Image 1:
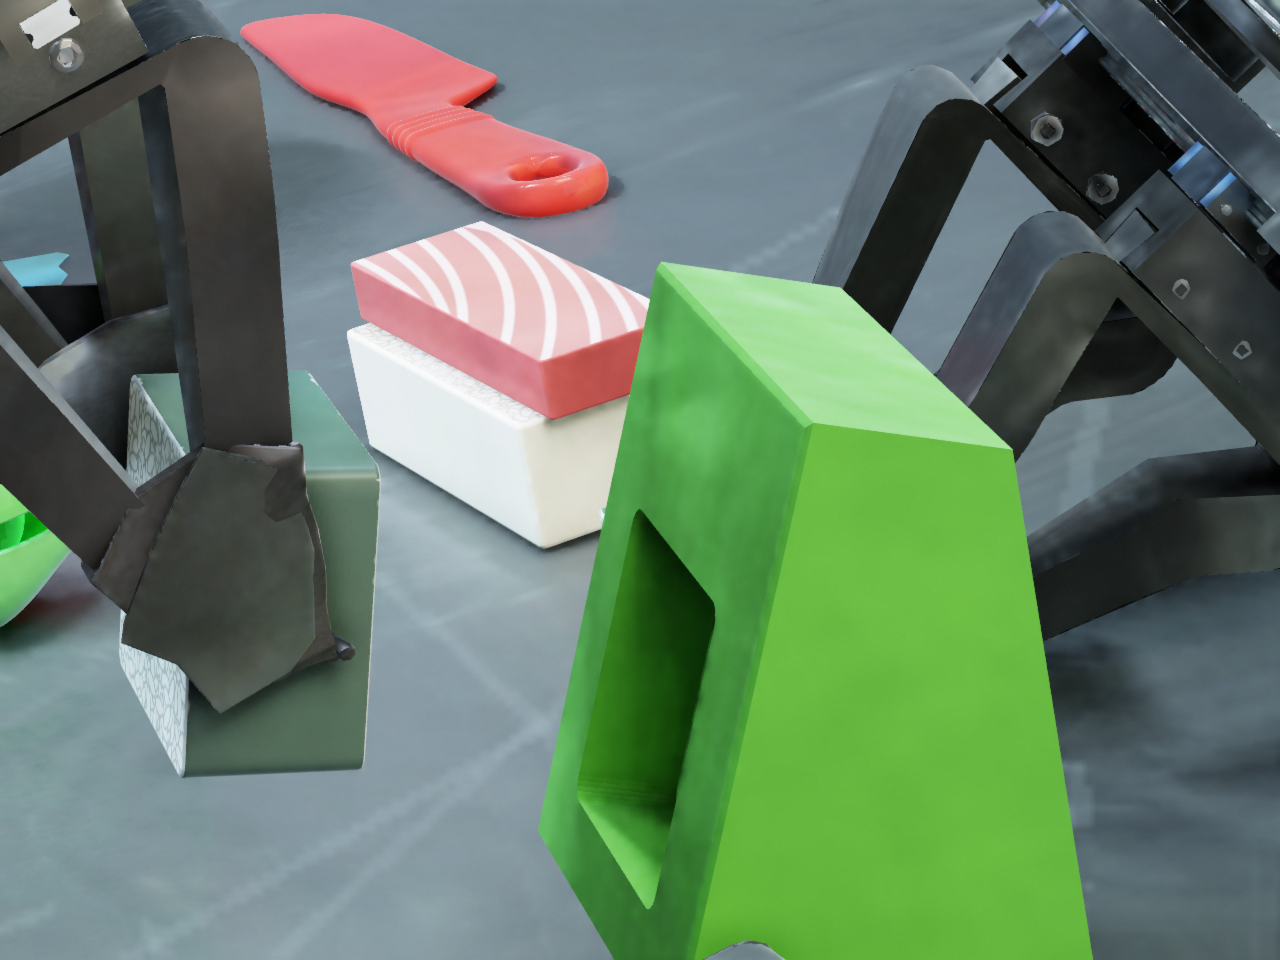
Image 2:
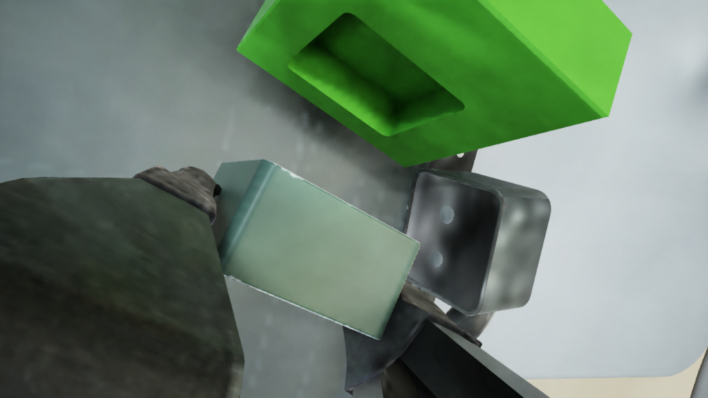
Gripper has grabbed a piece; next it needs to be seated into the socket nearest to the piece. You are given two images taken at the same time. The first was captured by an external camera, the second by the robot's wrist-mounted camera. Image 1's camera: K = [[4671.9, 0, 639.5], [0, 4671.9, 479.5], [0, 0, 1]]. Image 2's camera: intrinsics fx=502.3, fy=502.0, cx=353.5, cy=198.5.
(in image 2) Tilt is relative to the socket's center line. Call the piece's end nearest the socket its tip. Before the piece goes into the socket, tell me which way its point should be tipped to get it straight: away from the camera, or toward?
Away

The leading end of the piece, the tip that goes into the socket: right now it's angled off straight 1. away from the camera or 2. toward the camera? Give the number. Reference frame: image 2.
2

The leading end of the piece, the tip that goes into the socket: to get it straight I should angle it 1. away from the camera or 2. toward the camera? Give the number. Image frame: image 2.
1

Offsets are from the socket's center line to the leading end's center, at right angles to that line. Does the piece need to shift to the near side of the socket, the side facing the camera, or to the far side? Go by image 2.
far
